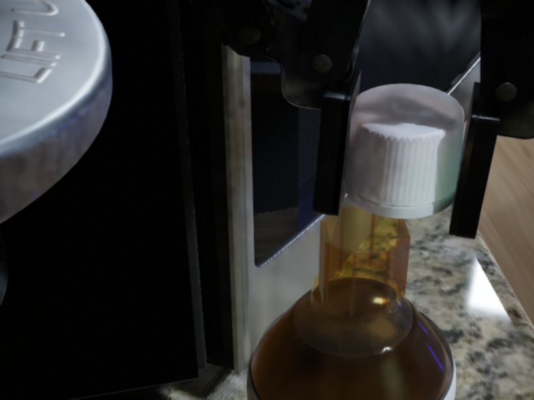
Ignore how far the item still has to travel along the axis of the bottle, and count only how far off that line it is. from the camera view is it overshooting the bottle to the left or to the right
to the right

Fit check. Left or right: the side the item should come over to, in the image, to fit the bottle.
Left
